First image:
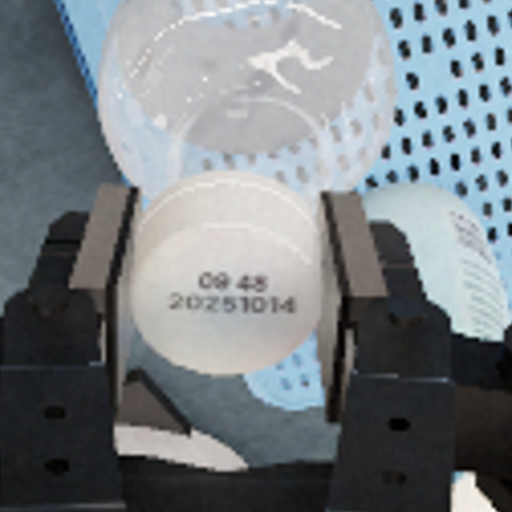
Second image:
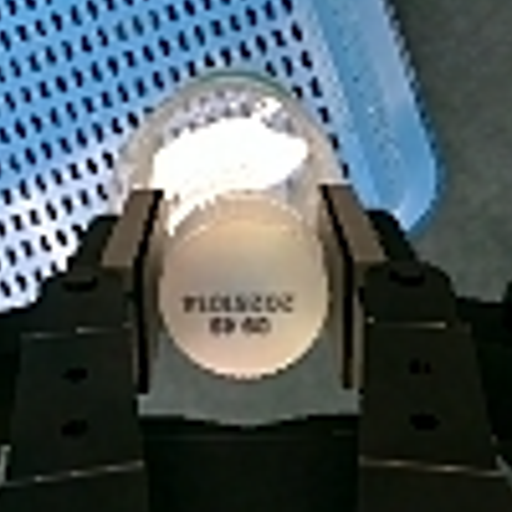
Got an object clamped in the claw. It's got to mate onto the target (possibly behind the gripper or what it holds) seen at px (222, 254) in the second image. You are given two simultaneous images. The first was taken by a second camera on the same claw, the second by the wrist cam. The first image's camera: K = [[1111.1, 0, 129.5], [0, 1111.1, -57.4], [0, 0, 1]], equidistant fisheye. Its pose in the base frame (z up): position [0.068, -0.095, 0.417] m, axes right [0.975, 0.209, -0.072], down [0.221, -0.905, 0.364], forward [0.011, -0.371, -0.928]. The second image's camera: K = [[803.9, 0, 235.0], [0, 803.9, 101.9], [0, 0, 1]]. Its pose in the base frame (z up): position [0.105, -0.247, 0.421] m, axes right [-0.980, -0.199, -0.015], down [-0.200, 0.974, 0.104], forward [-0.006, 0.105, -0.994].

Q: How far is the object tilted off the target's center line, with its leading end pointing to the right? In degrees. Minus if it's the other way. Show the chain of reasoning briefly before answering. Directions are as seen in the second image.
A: Leading end at (243, 268)
10 mm back along its center line: (243, 288)
If it were straight, that would be at (243, 286)
The difference has a component of 0.8 px to the right
At about 5.7 px/mm, that's 0.8 / 5.7 = 0.1 mm
Its back end leans asin(0.1 / 10) = 1° that way, so its leading end points to the left
=> -1

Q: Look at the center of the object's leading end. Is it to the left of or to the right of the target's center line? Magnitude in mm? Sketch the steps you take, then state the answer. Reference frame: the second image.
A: Leading end at (243, 268), target at (222, 254)
Gap along the axis ≈ 8.7 mm
Pushed straight on, it lands at (243, 254)
Its miss has a component of 21.4 px to the right
Scale that way ≈ 5.04 px/mm
Offset = 21.4 / 5.04 = 4.2 mm
=> right, 4.2 mm

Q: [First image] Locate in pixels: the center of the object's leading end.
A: (227, 250)

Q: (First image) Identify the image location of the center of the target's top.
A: (252, 220)

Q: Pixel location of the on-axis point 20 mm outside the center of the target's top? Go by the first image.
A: (255, 296)

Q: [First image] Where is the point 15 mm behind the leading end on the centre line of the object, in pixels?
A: (226, 307)

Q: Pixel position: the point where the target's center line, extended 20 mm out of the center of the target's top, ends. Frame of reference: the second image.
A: (218, 287)

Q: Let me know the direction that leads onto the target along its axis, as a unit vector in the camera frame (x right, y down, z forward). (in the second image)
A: [0.02, -0.10, 0.99]

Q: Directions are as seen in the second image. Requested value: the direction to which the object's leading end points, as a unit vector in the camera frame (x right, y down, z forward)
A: [0.00, -0.15, 0.99]

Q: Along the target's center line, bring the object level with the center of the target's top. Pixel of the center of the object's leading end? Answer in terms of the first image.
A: (226, 219)
